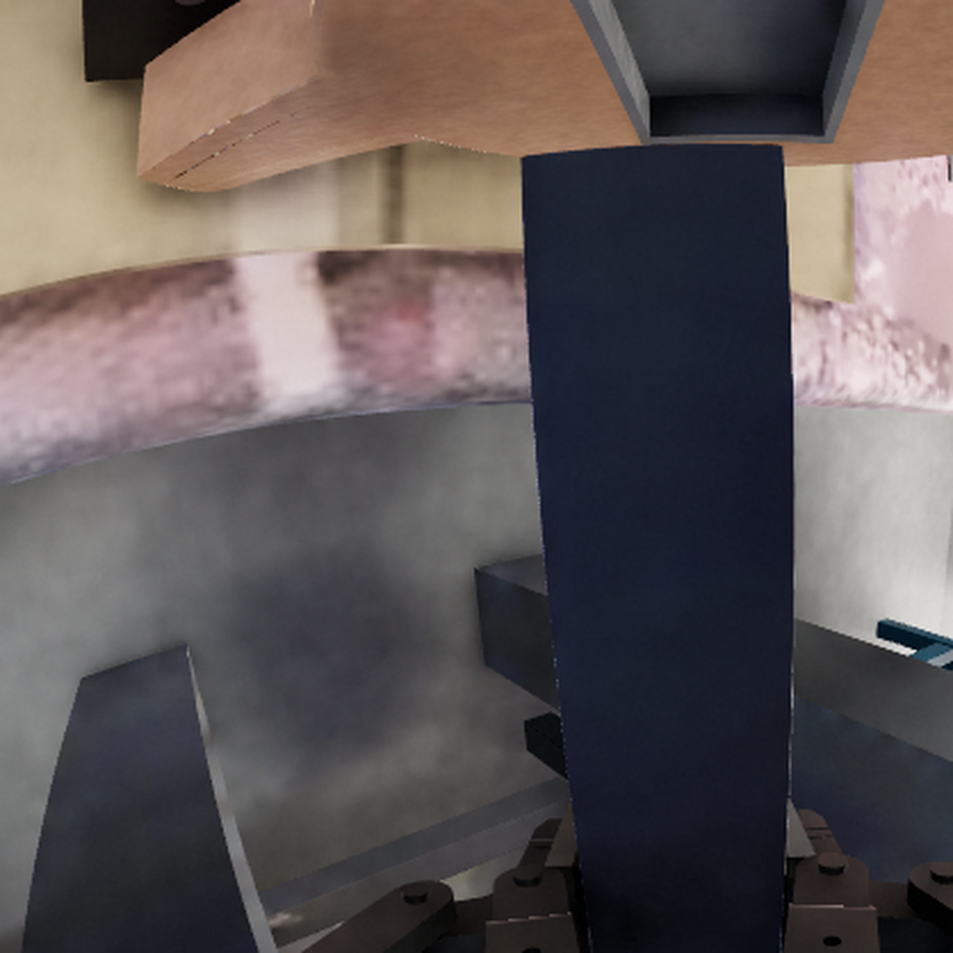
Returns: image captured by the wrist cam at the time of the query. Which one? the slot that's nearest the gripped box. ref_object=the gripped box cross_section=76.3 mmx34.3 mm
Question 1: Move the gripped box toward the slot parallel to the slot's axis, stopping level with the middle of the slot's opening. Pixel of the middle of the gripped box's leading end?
(650, 88)

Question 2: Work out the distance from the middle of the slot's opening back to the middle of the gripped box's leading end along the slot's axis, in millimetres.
27.7 mm

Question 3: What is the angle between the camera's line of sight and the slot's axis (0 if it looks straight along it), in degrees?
63°

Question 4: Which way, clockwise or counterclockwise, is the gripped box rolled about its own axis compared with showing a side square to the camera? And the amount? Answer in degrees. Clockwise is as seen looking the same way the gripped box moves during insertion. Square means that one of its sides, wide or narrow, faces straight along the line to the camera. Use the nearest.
0°

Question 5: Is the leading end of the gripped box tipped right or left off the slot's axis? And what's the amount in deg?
left, 1°

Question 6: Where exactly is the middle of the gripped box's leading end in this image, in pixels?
(653, 217)

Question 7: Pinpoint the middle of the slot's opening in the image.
(732, 60)

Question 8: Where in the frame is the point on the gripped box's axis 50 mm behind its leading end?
(665, 478)

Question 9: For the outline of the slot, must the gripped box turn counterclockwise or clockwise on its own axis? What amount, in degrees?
counterclockwise, 7°

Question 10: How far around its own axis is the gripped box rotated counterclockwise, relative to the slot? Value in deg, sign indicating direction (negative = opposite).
-7

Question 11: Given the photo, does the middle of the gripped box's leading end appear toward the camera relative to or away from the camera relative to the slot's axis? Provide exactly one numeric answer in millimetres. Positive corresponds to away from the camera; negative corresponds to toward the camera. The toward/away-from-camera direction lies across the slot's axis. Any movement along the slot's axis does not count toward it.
12.1

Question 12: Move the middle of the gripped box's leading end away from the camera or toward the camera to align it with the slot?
toward

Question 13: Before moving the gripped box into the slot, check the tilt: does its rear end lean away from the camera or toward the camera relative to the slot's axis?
toward

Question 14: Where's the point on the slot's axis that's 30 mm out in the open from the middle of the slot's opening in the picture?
(737, 212)
